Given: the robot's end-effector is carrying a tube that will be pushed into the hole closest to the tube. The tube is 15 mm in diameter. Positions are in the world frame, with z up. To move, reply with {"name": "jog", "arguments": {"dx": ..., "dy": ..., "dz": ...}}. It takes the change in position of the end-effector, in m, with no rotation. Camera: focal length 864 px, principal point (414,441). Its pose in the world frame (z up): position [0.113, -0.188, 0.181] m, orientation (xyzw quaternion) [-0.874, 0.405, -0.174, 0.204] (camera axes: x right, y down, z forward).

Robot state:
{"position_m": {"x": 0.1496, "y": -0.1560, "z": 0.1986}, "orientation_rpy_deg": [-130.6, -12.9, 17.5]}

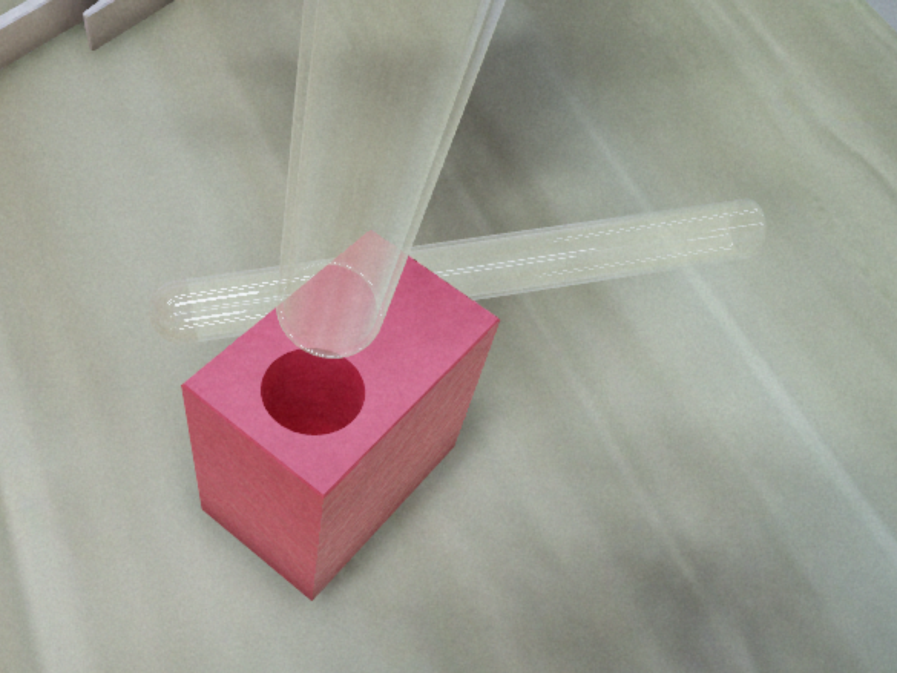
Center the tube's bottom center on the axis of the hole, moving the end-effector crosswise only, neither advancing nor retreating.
{"name": "jog", "arguments": {"dx": -0.0024, "dy": 0.0001, "dz": 0.0000}}

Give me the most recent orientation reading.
[-130.6, -12.9, 17.5]

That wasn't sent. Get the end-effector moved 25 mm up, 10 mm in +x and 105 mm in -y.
{"name": "jog", "arguments": {"dx": 0.0100, "dy": -0.1050, "dz": 0.0250}}
